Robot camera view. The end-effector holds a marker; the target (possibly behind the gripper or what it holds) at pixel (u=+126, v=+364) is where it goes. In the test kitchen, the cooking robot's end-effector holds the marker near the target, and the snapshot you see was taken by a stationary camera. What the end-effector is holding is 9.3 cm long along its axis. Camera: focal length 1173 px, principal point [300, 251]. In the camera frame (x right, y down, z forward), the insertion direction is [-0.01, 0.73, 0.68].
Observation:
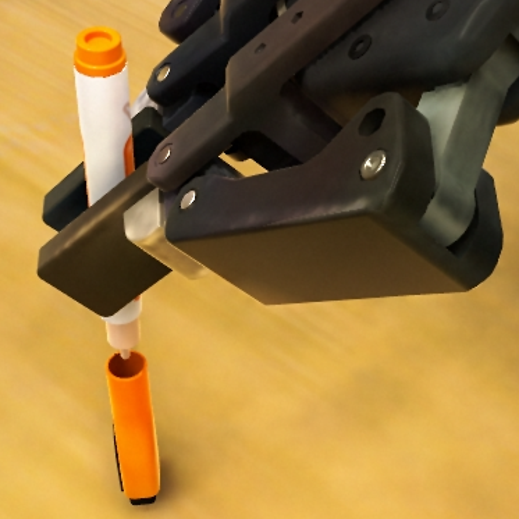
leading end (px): [125, 357]
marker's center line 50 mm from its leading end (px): [114, 205]
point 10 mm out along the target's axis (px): [122, 337]
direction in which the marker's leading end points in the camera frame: [-0.05, 0.73, 0.68]
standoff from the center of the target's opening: 2.2 mm
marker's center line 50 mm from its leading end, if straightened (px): [104, 204]
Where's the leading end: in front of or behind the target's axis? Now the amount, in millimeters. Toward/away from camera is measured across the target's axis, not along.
behind, 0.3 mm
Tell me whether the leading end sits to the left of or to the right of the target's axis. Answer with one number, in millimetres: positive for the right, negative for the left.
0.1
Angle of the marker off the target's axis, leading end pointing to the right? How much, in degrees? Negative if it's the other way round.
-2
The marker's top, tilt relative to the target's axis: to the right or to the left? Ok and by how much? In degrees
right, 2°
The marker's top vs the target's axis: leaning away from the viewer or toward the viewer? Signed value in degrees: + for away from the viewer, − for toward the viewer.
-1
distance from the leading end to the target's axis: 0.3 mm
